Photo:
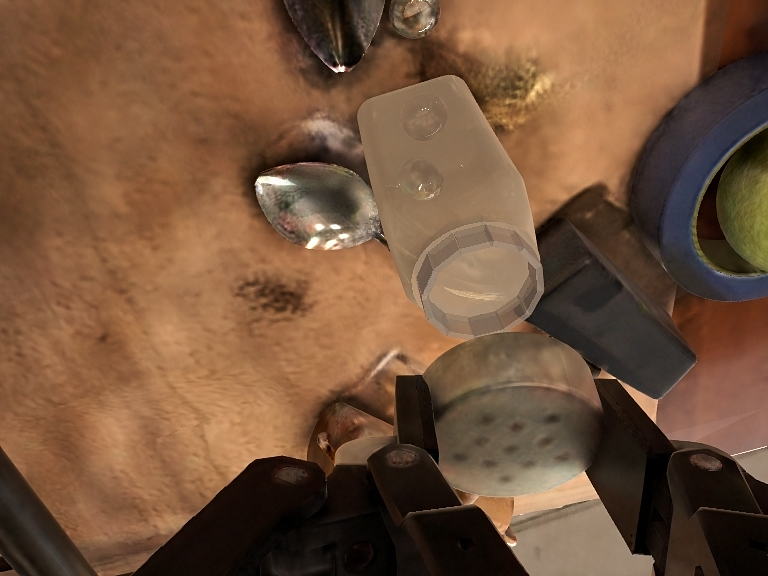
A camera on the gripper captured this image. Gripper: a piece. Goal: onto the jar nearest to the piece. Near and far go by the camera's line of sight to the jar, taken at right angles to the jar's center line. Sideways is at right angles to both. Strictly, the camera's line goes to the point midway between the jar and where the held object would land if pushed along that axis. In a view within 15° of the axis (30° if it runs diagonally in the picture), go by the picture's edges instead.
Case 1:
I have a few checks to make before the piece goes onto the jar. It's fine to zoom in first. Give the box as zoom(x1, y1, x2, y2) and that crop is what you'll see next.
zoom(240, 166, 650, 576)
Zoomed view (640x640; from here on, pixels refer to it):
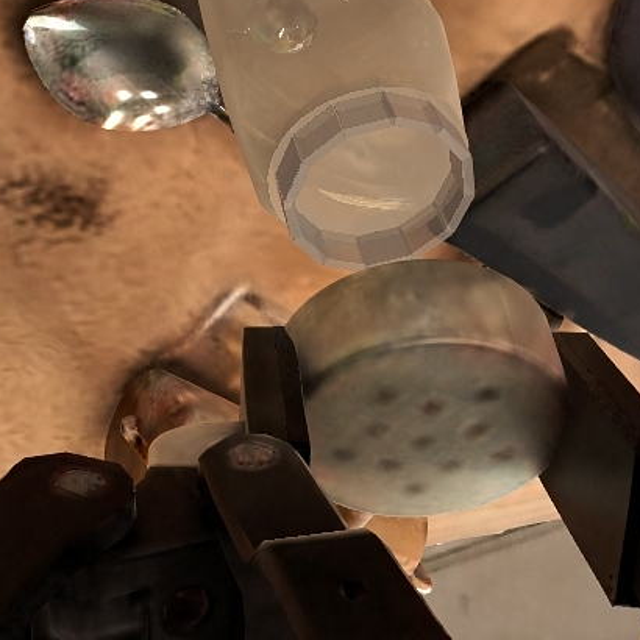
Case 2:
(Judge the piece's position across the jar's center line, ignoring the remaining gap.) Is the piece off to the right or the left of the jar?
It's off to the left.
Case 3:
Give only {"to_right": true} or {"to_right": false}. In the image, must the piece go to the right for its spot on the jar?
{"to_right": true}
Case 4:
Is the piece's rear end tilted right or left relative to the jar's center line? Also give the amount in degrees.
Left, 7°
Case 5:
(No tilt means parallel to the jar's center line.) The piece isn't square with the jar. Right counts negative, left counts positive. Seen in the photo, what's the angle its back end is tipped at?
7°
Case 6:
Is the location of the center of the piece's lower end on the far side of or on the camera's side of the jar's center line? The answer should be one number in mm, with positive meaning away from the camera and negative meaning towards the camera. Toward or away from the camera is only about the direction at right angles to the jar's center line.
-4.8
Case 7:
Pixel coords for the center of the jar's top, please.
(380, 199)
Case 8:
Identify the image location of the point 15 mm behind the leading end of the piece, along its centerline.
(424, 433)
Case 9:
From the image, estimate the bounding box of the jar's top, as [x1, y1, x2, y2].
[284, 117, 475, 273]
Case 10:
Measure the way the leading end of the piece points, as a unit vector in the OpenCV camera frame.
[-0.01, -0.63, 0.78]
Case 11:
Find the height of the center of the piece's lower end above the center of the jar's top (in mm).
40.4 mm
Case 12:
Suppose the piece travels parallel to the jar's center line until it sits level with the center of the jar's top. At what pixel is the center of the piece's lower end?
(348, 189)
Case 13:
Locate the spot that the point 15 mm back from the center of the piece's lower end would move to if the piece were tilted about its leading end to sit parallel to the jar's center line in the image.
(438, 430)
